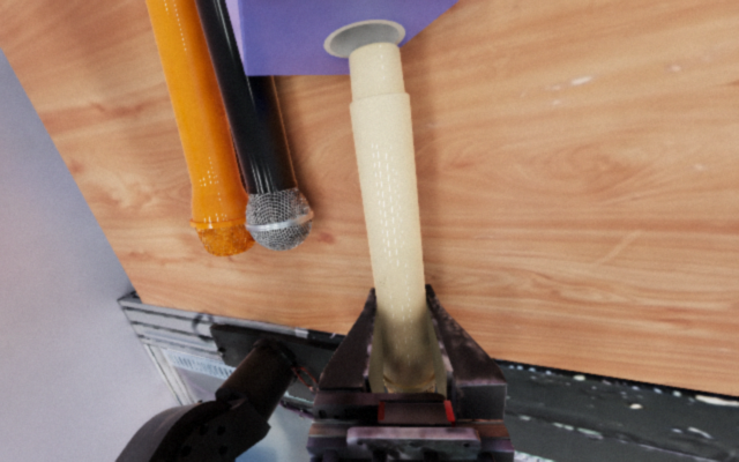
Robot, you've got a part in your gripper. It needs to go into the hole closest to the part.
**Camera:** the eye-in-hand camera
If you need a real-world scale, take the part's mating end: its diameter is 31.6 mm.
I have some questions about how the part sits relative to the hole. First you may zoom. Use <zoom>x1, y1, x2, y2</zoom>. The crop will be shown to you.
<zoom>210, 0, 540, 330</zoom>
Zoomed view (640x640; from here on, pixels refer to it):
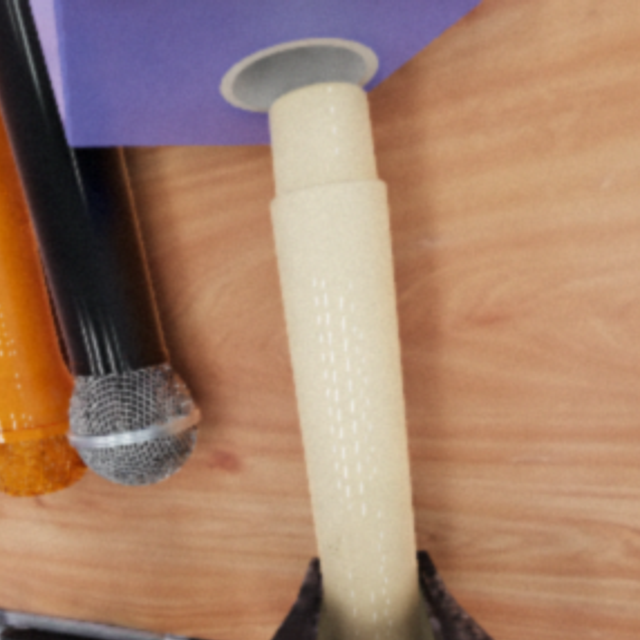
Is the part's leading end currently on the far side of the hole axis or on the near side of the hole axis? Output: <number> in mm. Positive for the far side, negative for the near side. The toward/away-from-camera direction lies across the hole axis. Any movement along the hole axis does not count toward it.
6.2
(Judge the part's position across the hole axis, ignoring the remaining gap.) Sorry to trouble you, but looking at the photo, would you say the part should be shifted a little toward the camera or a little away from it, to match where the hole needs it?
toward
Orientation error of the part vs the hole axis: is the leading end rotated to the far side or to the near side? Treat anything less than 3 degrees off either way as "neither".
neither
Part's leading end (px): [316, 102]
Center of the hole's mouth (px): [298, 81]
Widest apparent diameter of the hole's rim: 136 px
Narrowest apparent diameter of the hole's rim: 59 px
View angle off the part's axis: 72.5 degrees
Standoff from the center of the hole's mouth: 2.8 mm
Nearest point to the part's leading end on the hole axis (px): [300, 95]
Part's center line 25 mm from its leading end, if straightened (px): [328, 212]
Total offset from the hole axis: 7.3 mm
